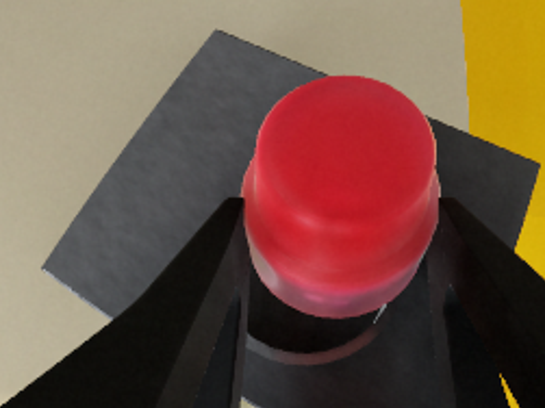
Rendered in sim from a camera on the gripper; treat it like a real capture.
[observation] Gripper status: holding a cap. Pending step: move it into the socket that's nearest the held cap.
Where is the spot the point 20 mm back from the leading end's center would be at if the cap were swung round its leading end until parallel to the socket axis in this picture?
[342, 192]

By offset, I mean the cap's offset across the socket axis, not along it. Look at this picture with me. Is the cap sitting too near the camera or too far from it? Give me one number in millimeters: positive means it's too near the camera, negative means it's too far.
-5 mm

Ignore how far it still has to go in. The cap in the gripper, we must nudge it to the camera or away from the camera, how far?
To the camera, 5 mm.

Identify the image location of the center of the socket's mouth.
[306, 262]

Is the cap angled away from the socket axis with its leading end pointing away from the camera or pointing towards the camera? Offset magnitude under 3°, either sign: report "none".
towards

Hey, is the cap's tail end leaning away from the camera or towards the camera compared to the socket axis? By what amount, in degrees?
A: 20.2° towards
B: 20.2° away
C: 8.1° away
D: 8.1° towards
C

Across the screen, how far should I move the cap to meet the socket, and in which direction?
6 mm to the left

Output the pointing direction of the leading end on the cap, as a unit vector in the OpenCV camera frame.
[-0.03, 0.68, 0.74]

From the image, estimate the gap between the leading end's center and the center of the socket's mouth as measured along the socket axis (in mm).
4

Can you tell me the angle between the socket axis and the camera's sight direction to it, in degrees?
15.0

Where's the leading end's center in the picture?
[337, 232]

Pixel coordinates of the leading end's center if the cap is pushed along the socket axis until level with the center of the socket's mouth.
[336, 238]
